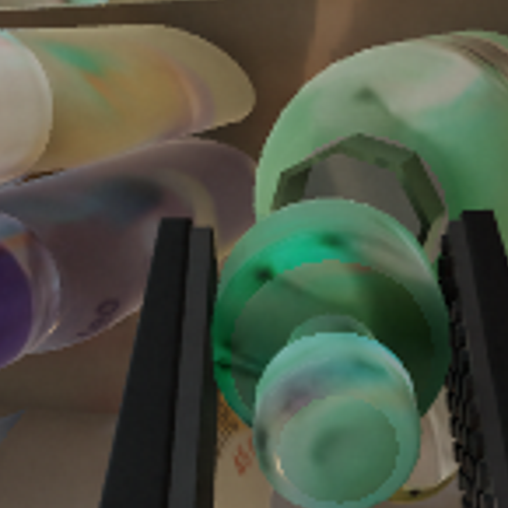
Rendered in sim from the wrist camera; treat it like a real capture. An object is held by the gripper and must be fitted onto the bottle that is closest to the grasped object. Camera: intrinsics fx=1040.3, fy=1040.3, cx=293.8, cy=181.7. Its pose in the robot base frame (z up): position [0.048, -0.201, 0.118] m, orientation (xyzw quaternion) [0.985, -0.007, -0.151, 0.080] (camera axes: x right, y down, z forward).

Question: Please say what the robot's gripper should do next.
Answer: Tilt the object's back end 17 degrees left and 7 degrees toward the top of the picture, pivoting on its leading end. Shift the object 9 mm toward the top of the picture. Then push it straight on.
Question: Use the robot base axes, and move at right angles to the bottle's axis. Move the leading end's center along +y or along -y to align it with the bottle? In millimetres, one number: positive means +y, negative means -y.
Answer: 9
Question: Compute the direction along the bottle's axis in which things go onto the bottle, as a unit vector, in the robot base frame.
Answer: [0.00, 0.00, -1.00]
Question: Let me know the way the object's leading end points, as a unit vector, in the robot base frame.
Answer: [-0.29, 0.13, -0.95]
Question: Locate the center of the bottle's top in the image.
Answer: [345, 228]
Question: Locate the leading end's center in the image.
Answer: [327, 302]
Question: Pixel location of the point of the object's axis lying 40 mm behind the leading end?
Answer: [337, 440]
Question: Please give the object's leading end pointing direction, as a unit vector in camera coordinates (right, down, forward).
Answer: [0.00, -0.29, 0.96]
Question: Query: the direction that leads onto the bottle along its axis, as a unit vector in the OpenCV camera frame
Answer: [0.30, -0.16, 0.94]
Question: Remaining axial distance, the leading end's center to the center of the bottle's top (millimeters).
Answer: 14 mm
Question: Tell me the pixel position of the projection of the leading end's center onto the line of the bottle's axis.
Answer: [323, 247]
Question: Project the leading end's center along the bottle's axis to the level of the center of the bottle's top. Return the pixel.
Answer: [349, 280]
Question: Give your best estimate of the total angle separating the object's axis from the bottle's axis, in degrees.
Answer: 18 degrees
